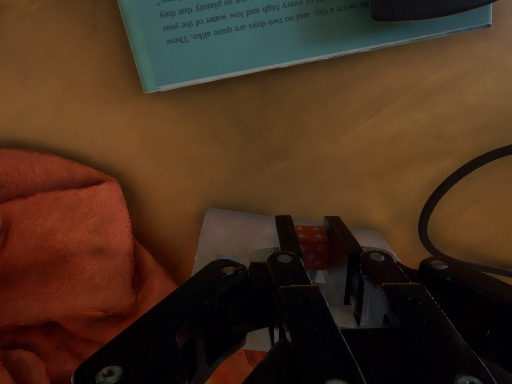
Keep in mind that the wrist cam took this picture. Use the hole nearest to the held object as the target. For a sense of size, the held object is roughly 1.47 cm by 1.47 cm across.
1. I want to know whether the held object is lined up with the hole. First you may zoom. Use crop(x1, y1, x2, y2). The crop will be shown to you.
crop(260, 210, 360, 310)
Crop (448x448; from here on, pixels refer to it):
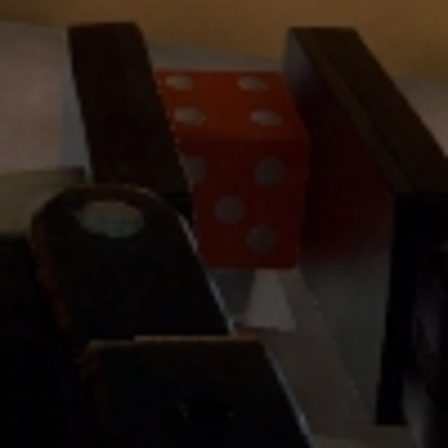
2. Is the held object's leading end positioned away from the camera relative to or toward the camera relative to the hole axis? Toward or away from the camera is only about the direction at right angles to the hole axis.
Away
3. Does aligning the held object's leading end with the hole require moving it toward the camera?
Yes
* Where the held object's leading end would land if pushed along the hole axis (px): (201, 266)
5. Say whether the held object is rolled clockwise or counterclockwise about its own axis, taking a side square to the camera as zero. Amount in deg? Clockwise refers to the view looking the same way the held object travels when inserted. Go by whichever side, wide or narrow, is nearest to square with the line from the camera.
Counterclockwise, 11 degrees
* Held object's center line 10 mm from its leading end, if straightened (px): (231, 144)
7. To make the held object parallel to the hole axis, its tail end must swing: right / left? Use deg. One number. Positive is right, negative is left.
+7
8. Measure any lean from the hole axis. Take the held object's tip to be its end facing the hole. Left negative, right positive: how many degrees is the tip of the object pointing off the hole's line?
7°
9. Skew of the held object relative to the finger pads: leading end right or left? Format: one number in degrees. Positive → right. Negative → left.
-2
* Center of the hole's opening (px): (201, 275)
